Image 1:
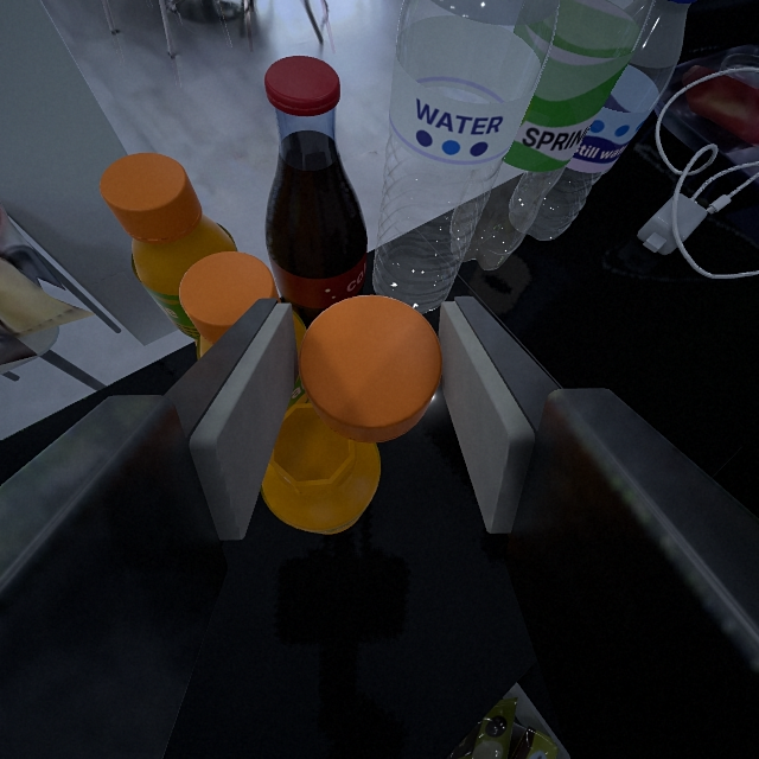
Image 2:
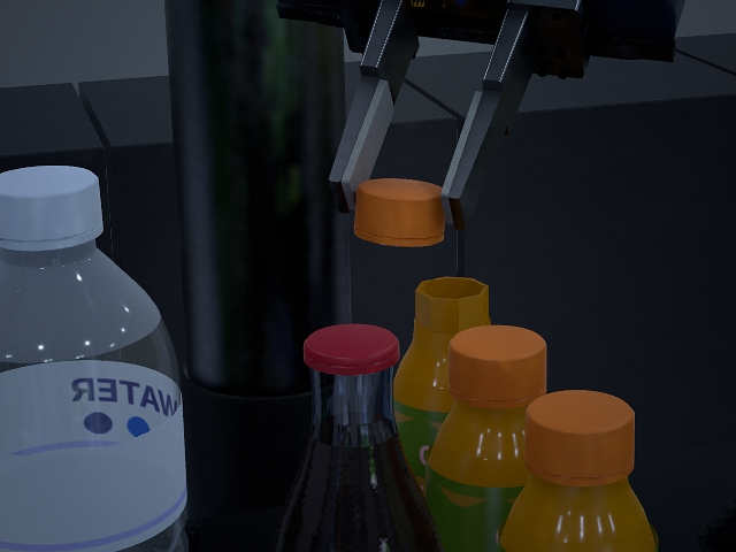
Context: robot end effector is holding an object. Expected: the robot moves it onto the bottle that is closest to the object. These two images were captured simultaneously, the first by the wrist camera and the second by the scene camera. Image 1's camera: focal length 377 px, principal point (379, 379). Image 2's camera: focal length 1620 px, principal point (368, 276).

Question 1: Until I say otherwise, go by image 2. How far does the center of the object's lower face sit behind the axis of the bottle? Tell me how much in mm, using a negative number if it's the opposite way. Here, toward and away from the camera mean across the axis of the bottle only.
-6

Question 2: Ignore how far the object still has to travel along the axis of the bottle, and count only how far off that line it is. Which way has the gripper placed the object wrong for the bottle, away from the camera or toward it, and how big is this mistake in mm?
Toward the camera, 6 mm.
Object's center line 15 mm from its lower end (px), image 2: (401, 195)
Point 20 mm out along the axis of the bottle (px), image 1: (305, 423)
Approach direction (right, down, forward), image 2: [0.02, 0.95, 0.32]
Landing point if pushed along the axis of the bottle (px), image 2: (399, 293)

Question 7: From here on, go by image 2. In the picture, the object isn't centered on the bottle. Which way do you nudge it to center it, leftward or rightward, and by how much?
Rightward, 19 mm
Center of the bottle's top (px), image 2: (452, 288)
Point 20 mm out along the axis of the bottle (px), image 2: (451, 235)

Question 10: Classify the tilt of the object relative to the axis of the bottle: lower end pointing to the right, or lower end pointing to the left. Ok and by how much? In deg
Left, 5°

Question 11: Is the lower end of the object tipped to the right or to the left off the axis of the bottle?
Left
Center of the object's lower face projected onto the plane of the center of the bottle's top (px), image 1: (366, 408)
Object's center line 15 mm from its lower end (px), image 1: (370, 361)

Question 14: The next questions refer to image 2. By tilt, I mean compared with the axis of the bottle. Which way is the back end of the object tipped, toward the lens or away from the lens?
Away from the lens

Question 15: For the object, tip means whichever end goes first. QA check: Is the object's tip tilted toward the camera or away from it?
The tip is tilted 3° toward the camera.
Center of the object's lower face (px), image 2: (398, 236)
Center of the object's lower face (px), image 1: (370, 381)
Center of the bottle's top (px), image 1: (312, 442)
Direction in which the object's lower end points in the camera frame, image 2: [-0.06, 0.96, 0.27]
